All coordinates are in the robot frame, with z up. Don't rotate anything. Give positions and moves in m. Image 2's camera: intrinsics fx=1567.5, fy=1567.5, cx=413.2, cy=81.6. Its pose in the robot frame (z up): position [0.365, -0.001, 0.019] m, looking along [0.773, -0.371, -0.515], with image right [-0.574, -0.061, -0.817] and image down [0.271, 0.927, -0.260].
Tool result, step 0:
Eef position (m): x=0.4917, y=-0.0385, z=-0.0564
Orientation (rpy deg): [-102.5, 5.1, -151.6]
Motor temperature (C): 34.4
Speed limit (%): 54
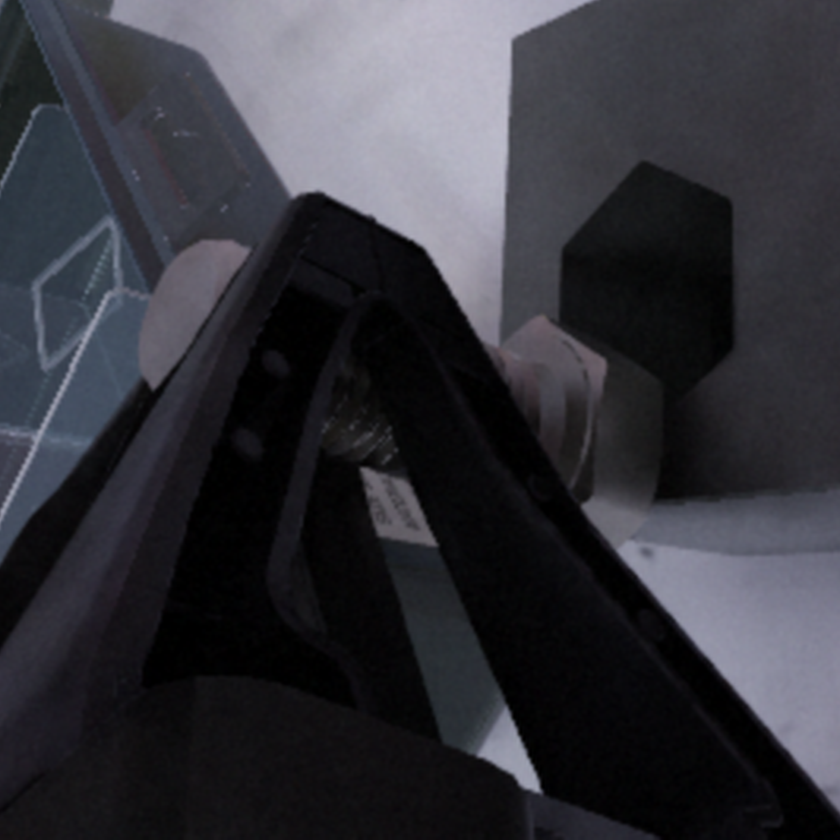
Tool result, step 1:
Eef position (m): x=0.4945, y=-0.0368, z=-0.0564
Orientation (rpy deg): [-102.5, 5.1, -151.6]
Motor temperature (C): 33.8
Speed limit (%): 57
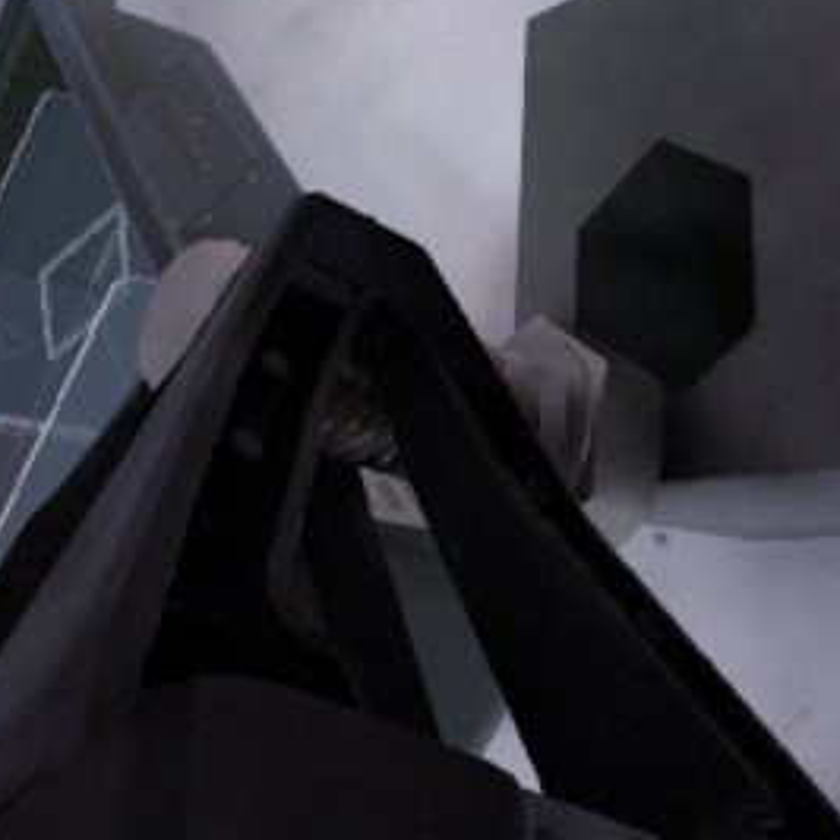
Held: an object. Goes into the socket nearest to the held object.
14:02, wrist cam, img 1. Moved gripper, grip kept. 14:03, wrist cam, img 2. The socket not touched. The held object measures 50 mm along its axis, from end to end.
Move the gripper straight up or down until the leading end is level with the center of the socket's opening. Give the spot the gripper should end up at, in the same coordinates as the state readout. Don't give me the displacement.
x=0.4945, y=-0.0368, z=-0.0590
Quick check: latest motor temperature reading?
33.8 C
